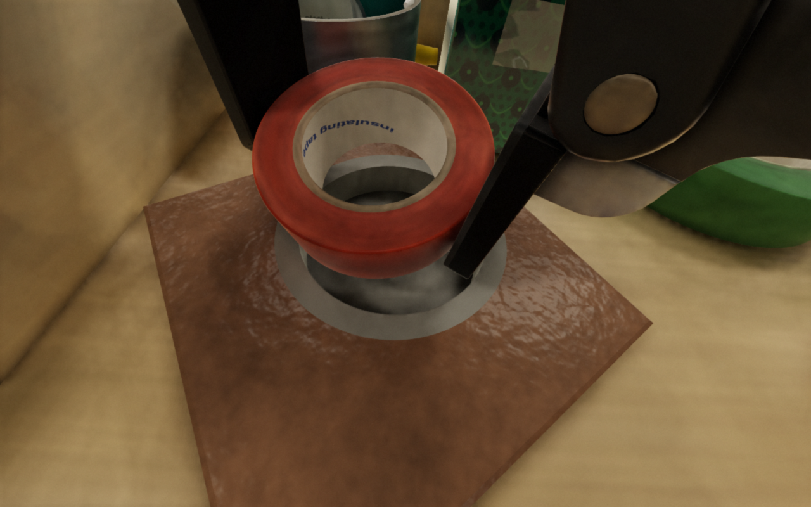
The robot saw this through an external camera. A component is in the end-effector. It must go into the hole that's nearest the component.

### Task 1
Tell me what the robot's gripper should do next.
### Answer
Swing the component's back end 4° right and 14° to the far side, pivoting on its leading end. Shift the component 0.50 cm right and 0.70 cm to the near side. Then push it straight in.
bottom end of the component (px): x=379, y=189
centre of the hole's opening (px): x=395, y=227
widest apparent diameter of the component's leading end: 189 px
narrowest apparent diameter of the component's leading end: 161 px
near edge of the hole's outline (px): x=391, y=315
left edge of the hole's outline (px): x=300, y=220
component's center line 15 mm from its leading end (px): x=375, y=153
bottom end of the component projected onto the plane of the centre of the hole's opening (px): x=379, y=208
